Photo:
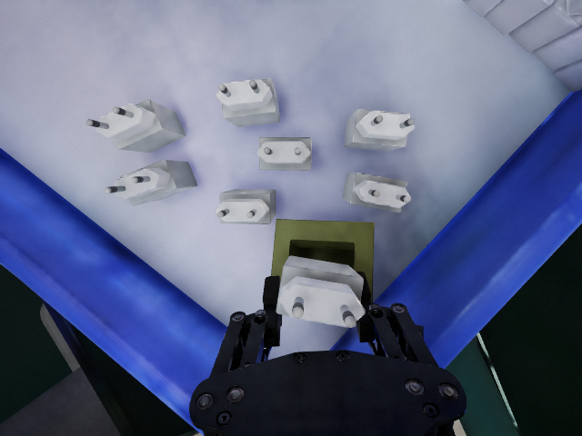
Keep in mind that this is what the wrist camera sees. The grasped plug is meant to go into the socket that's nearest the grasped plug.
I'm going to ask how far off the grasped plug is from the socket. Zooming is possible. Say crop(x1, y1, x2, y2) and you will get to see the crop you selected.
crop(220, 190, 380, 350)
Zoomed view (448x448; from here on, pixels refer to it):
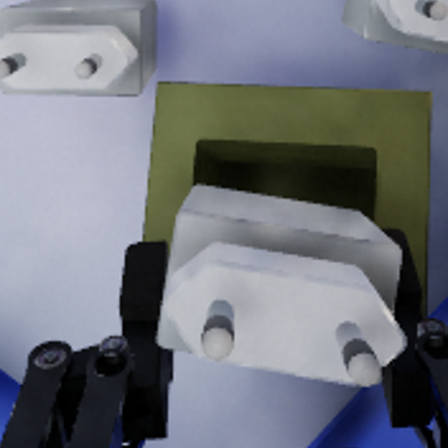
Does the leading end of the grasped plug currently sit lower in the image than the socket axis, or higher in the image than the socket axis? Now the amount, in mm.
Lower, 11.0 mm
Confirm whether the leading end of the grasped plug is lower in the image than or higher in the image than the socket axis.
Lower
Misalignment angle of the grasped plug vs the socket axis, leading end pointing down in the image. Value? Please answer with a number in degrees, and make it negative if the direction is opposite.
-12.4
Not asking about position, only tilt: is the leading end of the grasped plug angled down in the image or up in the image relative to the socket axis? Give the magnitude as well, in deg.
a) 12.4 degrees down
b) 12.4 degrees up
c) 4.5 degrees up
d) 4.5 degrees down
b
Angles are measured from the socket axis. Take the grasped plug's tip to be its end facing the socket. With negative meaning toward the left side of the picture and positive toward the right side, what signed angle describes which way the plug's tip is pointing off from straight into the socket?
-7.9°
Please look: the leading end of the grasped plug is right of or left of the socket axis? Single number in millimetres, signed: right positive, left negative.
-1.8
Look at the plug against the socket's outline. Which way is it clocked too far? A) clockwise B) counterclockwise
A
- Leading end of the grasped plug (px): (269, 249)
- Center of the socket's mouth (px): (281, 202)
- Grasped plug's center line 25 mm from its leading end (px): (273, 270)
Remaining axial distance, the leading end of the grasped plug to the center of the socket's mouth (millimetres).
Unclear when looking along the axis: roughly 0 to 16 mm. A side view would settle it.
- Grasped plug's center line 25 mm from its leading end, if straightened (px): (254, 241)
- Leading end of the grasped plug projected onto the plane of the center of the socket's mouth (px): (274, 252)
